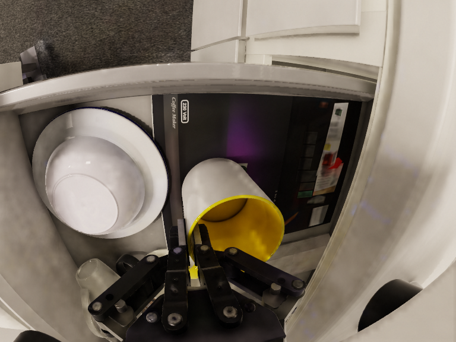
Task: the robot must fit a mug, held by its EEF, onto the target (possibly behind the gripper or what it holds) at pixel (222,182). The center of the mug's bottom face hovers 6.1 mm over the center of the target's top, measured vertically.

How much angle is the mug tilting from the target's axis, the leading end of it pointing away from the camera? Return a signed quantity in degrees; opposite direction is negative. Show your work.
Leading end at (216,190)
50 mm back along its center line: (225,212)
If it were straight, that would be at (227,217)
The difference has a component of 5.3 px nearer to the camera
At about 0.76 px/mm, that's 5.3 / 0.76 = 7.0 mm
Its back end leans asin(7.0 / 50) = 8° that way, so its leading end points further from the camera
Answer: 8

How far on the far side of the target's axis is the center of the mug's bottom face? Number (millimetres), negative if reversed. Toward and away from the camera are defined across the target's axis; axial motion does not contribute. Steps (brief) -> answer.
Leading end at (216,190), target at (222,182)
Gap along the axis ≈ 6.1 mm
Pushed straight on, it lands at (215,187)
Its miss has a component of 1.1 px further from the camera
Scale that way ≈ 0.7 px/mm
Offset = 1.1 / 0.7 = 1.6 mm
Answer: 1.6

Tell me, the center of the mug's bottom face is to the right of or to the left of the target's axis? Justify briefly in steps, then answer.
Leading end at (216,190), target at (222,182)
Gap along the axis ≈ 6.1 mm
Pushed straight on, it lands at (215,187)
Its miss has a component of 9.0 px to the left
Scale that way ≈ 0.85 px/mm
Offset = 9.0 / 0.85 = 10.6 mm
Answer: left
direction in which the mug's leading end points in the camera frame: [-0.23, -0.35, 0.91]
